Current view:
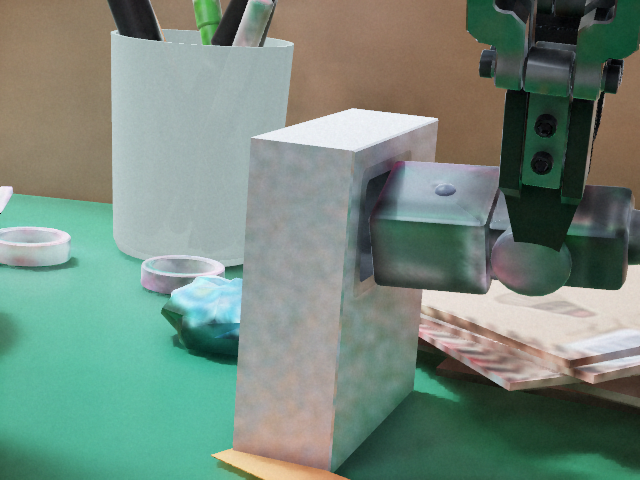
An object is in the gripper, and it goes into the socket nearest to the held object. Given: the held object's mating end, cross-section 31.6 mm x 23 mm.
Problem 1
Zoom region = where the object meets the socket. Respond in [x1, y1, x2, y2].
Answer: [280, 0, 640, 360]
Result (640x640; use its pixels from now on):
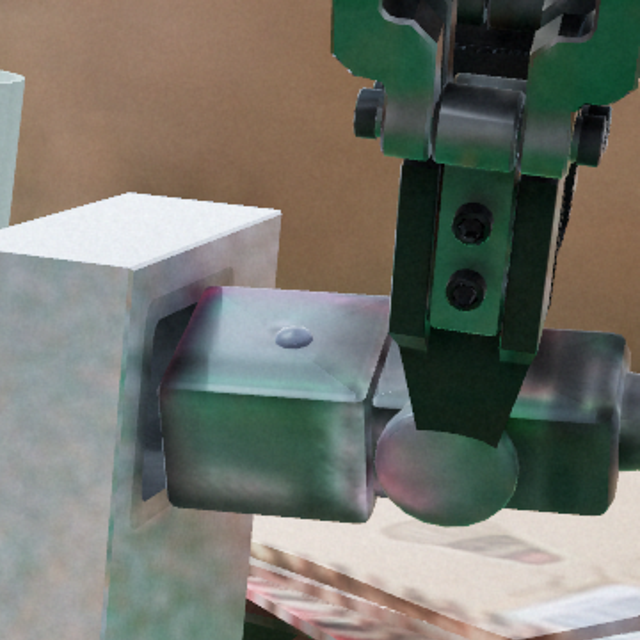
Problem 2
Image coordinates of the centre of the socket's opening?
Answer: [184, 392]
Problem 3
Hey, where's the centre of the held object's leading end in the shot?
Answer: [184, 393]
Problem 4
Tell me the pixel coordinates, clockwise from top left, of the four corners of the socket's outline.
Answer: [154, 321], [225, 288], [211, 456], [140, 505]
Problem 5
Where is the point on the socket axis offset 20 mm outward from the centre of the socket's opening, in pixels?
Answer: [306, 410]
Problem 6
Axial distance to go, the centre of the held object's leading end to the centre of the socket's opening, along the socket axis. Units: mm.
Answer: 1.3 mm
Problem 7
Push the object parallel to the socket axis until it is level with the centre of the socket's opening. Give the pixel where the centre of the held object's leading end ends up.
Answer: [176, 392]
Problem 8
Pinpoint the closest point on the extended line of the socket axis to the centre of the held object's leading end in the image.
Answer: [192, 394]
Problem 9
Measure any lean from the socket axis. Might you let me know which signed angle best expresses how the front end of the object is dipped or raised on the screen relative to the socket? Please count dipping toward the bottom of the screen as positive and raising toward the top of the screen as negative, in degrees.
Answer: +4°
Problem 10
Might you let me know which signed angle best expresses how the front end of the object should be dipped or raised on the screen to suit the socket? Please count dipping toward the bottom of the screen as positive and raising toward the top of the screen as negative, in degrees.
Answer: -4°
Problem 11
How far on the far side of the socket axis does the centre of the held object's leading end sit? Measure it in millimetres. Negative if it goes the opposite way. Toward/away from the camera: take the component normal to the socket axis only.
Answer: -4.6
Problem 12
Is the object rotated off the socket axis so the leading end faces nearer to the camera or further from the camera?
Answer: nearer
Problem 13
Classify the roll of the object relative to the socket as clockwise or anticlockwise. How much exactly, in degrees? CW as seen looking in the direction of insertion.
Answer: anticlockwise, 22°
